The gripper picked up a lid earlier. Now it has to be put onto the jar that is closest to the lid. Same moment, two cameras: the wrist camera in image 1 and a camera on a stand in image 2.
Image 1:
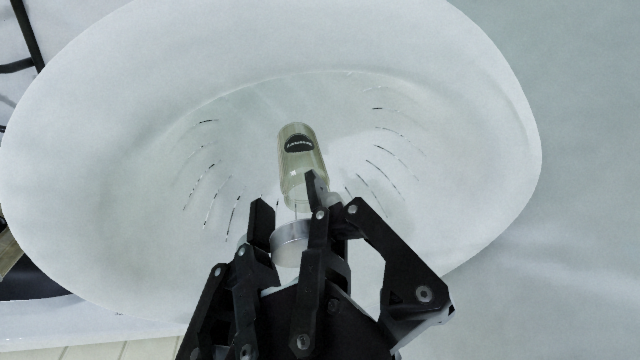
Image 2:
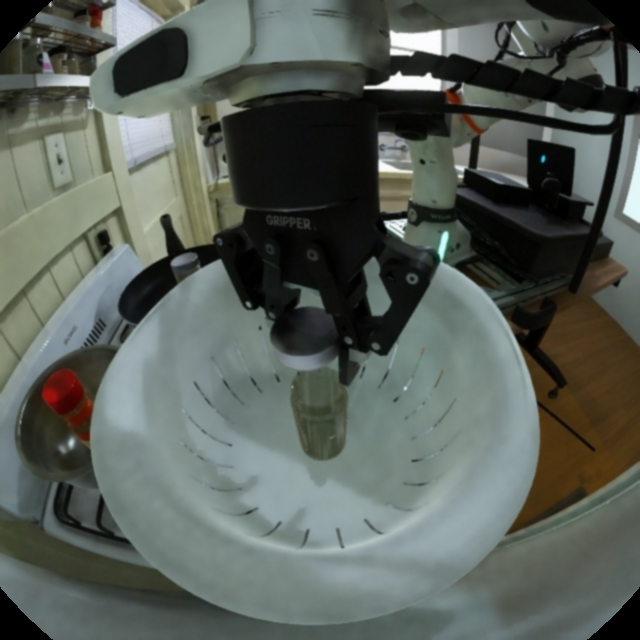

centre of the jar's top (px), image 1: (307, 198)
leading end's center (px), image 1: (302, 235)
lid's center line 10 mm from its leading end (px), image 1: (304, 249)
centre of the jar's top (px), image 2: (317, 385)
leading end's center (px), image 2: (307, 344)
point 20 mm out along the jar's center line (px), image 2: (316, 367)
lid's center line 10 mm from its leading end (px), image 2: (305, 333)
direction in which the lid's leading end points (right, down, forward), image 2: [0.10, 0.74, 0.67]
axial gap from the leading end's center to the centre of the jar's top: 33.9 mm
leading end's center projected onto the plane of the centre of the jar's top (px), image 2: (311, 377)
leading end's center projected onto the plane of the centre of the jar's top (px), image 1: (296, 199)
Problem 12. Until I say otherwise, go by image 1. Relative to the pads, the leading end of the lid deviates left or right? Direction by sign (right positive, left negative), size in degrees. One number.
-1
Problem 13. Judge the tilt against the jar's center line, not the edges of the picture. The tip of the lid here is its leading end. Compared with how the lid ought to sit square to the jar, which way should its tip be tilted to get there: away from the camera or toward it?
Away from the camera
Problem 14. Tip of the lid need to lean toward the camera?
No
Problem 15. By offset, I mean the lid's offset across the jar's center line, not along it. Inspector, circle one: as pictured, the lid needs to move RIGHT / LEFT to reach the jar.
Right
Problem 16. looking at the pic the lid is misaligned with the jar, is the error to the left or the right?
to the left
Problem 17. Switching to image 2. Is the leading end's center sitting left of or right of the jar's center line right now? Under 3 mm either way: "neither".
left
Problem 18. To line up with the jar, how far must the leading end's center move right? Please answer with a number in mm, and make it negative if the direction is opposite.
4.0
